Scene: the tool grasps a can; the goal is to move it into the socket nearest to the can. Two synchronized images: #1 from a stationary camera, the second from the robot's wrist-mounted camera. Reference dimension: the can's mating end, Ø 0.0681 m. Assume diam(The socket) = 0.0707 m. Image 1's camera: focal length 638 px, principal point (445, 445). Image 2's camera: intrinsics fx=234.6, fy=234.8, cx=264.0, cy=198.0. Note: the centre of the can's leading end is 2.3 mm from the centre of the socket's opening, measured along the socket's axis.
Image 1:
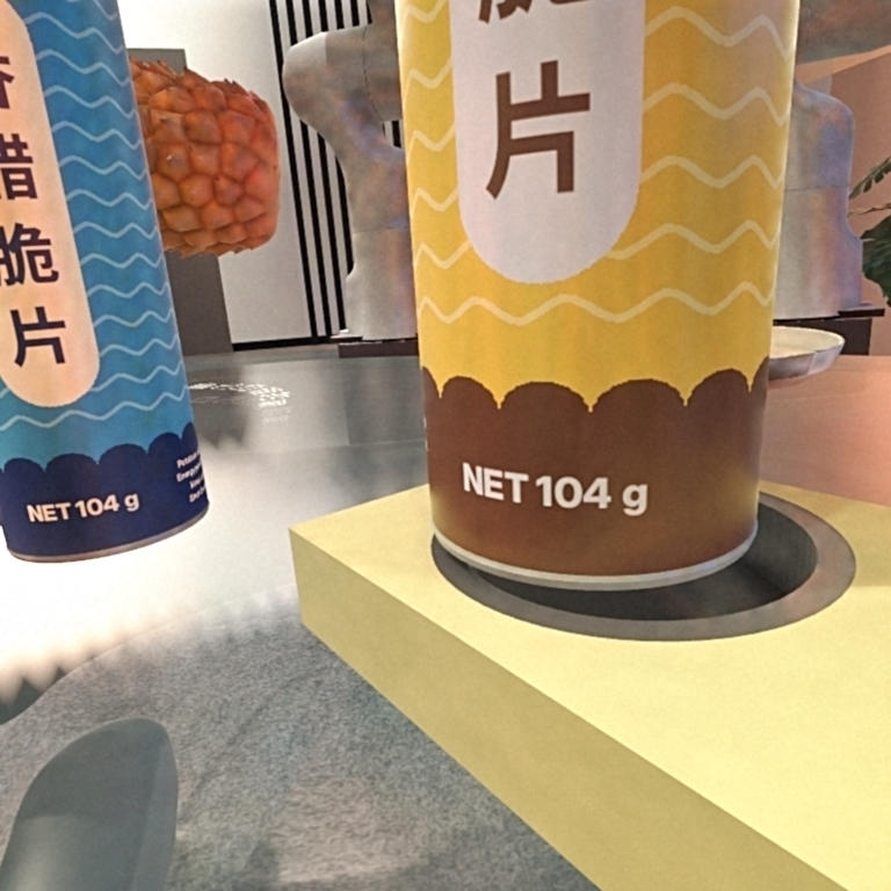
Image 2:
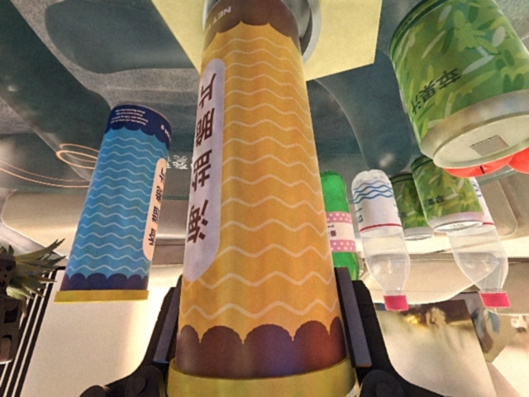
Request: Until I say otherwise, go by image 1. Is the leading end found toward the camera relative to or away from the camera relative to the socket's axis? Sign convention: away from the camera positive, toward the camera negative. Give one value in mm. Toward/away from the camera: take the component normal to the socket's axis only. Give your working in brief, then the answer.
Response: Image 1: leading end at (585, 514), socket at (625, 532)
Image 2: leading end at (251, 43), socket at (262, 34)
Let g be the gap along the axis, d the offset away from image 1's camera, and s the offset to the right in image 1
s ≈ -8.4 mm
In image 1 it looks 3.5 mm out along the axis: 0.92 g + 0.39 d + 0.01 s = 3.5
In image 2 it looks -7.9 mm across the axis (right is positive): -0.82 d + 0.57 s = -7.9
Solving: g = 2.3 mm, d = 3.8 mm
=> 3.8
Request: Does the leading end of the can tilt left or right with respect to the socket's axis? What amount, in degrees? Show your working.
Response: Leading end at (585, 514)
50 mm back along its center line: (585, 279)
If it were straight, that would be at (581, 279)
The difference has a component of 4.7 px right
At about 5.18 px/mm, that's 4.7 / 5.18 = 0.9 mm
Its back end leans asin(0.9 / 50) = 1° that way, so its leading end points left
=> left, 1°
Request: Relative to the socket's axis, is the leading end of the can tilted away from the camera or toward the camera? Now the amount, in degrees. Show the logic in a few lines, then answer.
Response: If it were straight, the can would be seen about 68° from end-on
It's seen about 68° from end-on
Its back end leans 68 - 68 = 0°
=> 0°
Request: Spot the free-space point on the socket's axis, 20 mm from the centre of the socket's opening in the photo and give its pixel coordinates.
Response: (625, 440)
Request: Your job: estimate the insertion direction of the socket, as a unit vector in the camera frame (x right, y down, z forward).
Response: [0.07, 0.96, 0.26]
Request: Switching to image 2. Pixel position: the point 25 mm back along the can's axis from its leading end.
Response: (252, 67)
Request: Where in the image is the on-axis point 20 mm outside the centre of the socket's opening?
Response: (262, 53)
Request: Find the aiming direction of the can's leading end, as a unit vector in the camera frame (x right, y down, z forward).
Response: [-0.04, -0.92, 0.39]
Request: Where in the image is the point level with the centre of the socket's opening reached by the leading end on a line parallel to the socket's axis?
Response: (251, 41)
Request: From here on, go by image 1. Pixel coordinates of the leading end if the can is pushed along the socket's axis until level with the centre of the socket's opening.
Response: (585, 524)
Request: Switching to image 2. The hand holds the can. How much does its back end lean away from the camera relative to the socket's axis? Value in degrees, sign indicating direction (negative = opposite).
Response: -1
